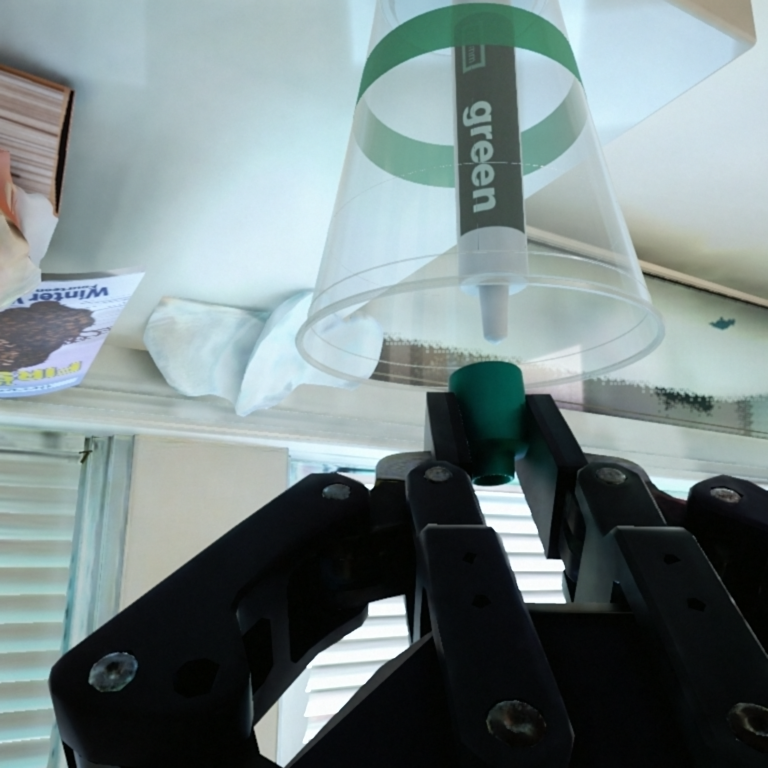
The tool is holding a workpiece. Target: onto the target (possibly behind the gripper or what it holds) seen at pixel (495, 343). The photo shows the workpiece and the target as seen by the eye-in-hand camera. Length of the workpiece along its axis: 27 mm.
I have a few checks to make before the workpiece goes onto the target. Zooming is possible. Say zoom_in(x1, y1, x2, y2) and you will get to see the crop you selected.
zoom_in(370, 280, 590, 500)
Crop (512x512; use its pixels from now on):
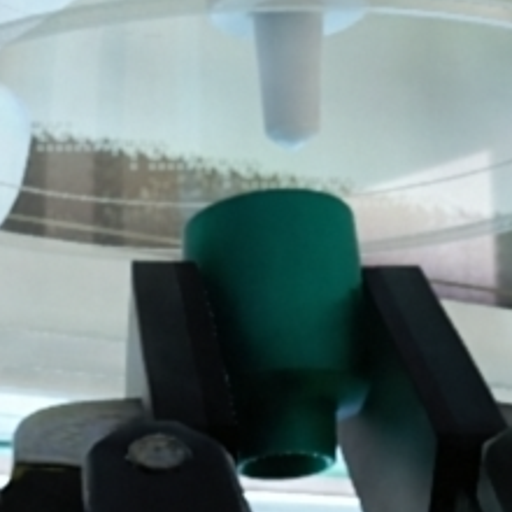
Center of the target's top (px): [292, 146]
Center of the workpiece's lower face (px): [266, 222]
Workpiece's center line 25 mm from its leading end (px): [282, 445]
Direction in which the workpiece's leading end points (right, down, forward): [0.00, -0.90, 0.44]
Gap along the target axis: 8 mm
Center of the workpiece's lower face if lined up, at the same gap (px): [295, 221]
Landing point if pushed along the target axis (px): [264, 147]
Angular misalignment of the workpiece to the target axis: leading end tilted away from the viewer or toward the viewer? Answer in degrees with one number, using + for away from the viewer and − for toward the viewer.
12
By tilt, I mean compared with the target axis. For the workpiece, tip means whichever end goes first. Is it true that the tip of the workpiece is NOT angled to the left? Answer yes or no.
no
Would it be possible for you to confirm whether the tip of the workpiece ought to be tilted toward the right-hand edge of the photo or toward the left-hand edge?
It ought to be tilted toward the right-hand edge.
